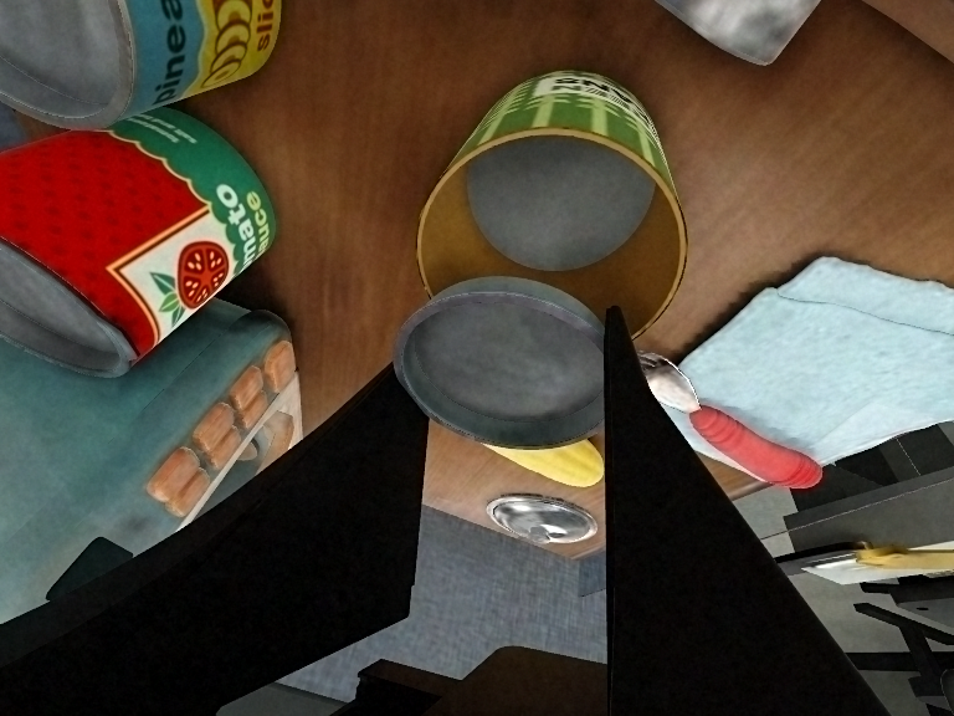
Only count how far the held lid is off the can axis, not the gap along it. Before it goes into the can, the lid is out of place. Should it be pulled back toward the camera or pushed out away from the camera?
Pulled back
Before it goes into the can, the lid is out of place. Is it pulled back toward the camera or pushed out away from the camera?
Pushed out
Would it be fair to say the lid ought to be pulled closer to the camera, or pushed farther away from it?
pulled
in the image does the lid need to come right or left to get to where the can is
right
